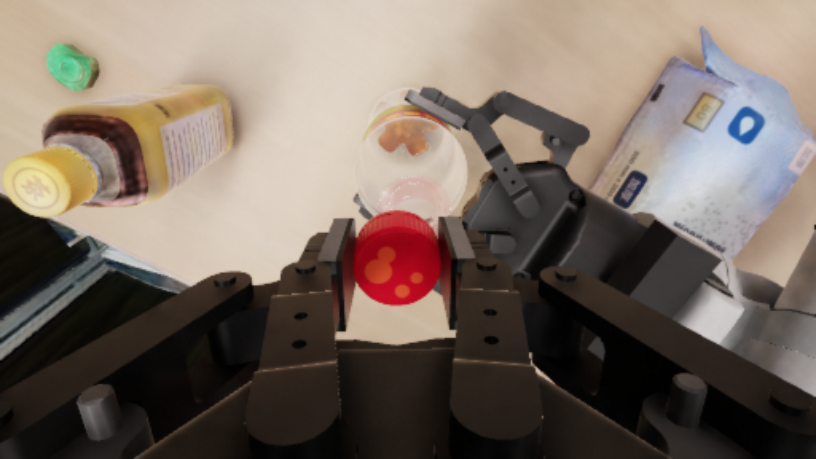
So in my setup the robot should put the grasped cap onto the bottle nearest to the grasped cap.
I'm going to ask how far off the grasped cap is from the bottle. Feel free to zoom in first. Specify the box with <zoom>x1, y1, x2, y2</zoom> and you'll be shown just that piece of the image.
<zoom>270, 150, 450, 330</zoom>
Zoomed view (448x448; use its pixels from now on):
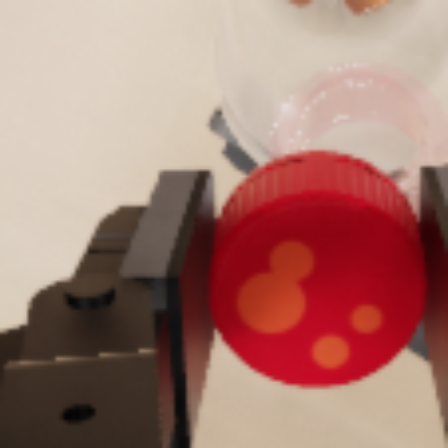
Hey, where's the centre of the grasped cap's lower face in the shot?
x=317, y=247
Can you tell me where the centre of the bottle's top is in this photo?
x=363, y=181
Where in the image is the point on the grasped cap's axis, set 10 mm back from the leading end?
x=318, y=277
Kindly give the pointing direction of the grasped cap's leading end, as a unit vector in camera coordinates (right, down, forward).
[-0.04, -0.37, 0.93]
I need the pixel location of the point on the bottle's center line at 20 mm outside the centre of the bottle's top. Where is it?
x=370, y=229
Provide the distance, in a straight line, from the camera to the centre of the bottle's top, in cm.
19.7 cm
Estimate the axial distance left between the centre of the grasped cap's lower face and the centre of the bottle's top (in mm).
32.8
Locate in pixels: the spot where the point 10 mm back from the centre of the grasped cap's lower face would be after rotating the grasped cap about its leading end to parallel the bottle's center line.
x=318, y=278
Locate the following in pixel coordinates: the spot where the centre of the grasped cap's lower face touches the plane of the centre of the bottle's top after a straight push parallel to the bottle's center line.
x=314, y=164
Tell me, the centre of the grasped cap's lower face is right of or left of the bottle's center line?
left
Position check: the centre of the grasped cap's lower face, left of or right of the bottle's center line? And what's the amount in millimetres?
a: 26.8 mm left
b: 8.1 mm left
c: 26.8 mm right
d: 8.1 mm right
b
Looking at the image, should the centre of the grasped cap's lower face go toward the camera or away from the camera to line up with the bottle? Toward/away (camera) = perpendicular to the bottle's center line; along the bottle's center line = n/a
away
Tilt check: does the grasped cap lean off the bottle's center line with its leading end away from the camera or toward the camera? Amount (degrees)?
1 degree away
